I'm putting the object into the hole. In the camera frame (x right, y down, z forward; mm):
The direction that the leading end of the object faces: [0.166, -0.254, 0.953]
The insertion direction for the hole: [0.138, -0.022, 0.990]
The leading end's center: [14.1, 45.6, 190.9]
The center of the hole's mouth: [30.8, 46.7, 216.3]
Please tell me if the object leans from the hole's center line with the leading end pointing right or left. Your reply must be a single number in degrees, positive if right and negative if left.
2

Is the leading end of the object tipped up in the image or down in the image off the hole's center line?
up

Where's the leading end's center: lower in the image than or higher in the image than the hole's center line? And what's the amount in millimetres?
higher, 2 mm

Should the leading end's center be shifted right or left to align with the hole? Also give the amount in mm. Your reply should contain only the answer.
right, 13 mm
